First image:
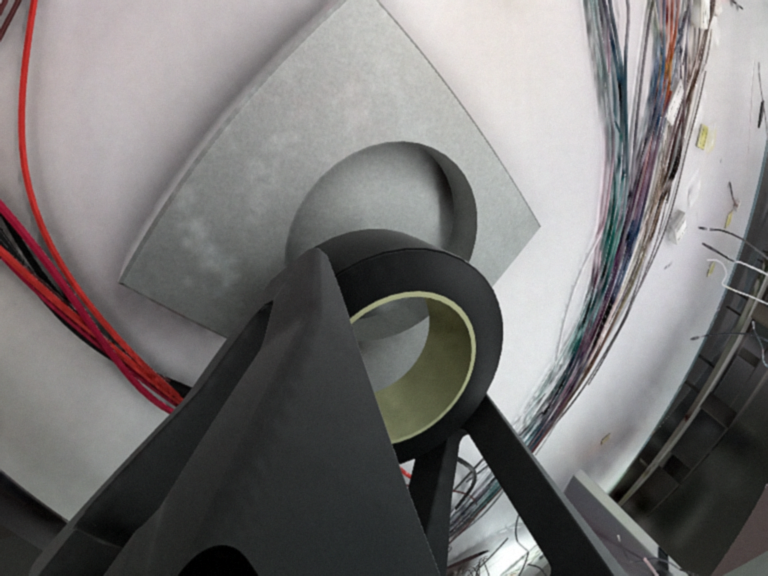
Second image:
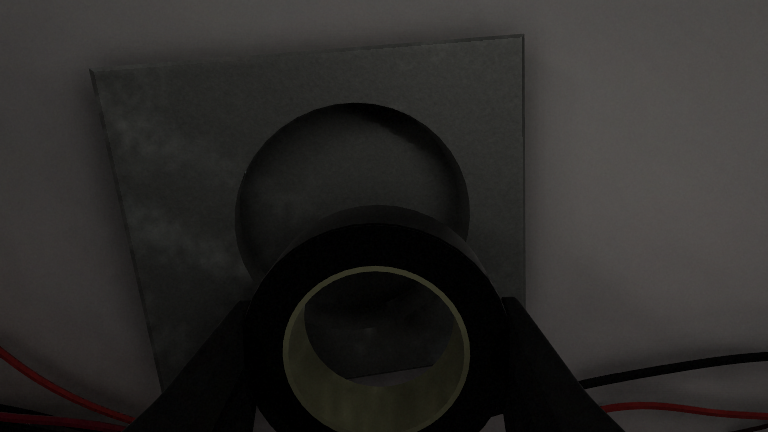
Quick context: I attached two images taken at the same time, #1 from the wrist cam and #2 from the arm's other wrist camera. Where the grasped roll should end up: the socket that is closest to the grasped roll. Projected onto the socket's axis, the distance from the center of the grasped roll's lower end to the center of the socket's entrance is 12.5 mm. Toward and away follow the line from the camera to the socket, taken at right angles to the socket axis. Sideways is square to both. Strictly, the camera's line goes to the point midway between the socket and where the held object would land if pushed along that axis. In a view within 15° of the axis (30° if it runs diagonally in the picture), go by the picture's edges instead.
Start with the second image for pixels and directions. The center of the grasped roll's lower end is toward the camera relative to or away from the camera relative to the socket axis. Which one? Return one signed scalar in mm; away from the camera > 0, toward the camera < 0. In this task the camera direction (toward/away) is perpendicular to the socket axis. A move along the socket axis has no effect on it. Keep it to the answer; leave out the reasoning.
21.4
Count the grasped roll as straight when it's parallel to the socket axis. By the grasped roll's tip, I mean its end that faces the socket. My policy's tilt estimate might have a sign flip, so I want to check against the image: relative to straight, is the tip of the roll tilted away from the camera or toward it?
The tip is tilted away from the camera.
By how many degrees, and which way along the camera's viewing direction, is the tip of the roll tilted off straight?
7° away from the camera
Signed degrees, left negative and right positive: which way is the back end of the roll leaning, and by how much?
-8°
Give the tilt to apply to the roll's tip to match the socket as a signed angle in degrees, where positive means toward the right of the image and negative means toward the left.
-8°
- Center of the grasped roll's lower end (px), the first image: [367, 336]
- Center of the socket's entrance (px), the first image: [392, 250]
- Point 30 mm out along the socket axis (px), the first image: [455, 304]
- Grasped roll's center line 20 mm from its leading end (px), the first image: [400, 374]
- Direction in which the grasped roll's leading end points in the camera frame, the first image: [-0.40, -0.32, 0.86]
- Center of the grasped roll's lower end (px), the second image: [378, 317]
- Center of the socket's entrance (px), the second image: [356, 222]
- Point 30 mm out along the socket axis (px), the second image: [371, 263]
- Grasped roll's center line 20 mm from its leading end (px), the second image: [376, 354]
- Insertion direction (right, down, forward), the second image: [-0.15, -0.27, 0.95]
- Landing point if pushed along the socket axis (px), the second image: [372, 297]
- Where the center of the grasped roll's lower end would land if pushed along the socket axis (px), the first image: [349, 312]
